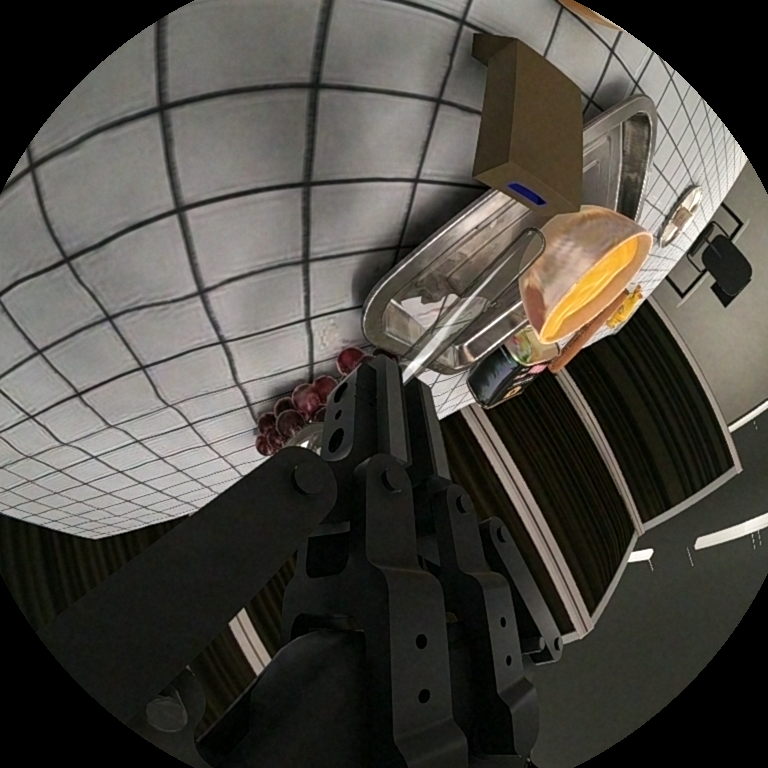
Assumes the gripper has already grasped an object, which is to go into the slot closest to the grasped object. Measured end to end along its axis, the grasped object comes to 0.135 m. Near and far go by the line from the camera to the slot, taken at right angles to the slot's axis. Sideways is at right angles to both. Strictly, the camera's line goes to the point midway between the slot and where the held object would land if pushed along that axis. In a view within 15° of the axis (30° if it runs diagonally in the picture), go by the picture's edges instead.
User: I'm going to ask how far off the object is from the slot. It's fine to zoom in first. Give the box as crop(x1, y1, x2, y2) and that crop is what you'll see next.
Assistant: crop(430, 150, 640, 360)
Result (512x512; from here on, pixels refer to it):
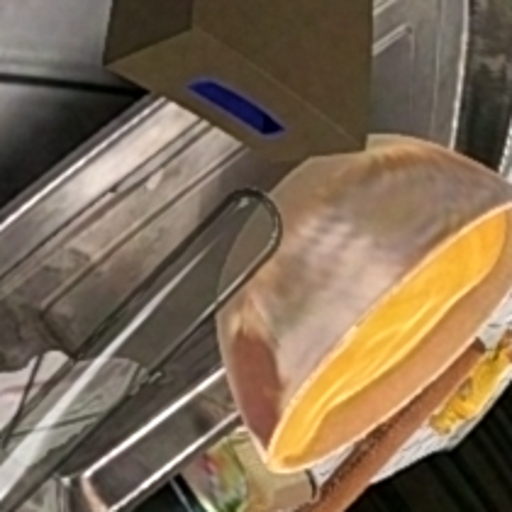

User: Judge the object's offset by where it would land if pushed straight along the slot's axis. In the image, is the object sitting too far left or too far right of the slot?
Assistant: Right

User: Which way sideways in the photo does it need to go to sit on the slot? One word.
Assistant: left

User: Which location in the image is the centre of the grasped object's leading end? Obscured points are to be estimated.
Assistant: (274, 202)

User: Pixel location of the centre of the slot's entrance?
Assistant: (240, 108)

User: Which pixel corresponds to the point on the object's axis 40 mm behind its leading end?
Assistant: (52, 427)

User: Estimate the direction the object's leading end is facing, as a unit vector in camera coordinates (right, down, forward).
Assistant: [0.64, -0.65, -0.40]

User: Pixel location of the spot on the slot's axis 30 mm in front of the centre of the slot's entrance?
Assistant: (202, 334)

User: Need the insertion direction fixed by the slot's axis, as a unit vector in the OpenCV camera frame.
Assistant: [0.20, -0.94, -0.26]

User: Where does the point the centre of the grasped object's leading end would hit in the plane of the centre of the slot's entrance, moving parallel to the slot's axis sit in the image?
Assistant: (285, 122)

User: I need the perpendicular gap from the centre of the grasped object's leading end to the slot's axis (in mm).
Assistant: 5.9 mm
